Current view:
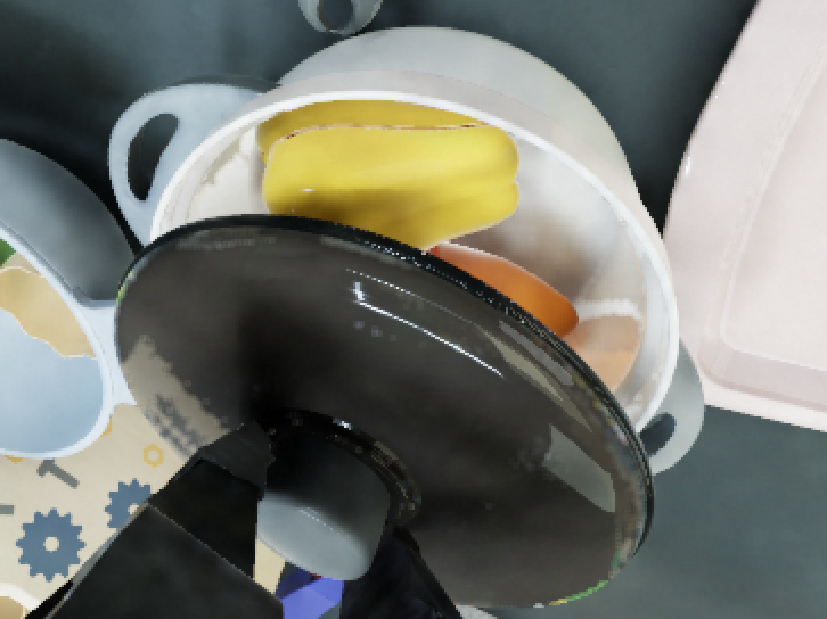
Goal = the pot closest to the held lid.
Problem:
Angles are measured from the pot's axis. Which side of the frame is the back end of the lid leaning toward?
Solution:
Left
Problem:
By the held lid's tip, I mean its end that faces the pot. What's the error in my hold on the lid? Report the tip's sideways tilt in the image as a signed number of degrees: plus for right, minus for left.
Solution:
6°
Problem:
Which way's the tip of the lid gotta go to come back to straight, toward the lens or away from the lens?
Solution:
Away
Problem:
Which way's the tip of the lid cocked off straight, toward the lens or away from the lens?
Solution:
Toward
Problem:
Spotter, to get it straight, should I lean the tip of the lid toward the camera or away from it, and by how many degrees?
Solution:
Away from the camera, 8°
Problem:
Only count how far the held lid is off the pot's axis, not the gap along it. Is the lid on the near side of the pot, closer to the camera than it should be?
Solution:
No
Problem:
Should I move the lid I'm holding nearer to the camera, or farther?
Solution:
I should move it nearer.
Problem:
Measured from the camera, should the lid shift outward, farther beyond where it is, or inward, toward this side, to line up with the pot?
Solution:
Inward
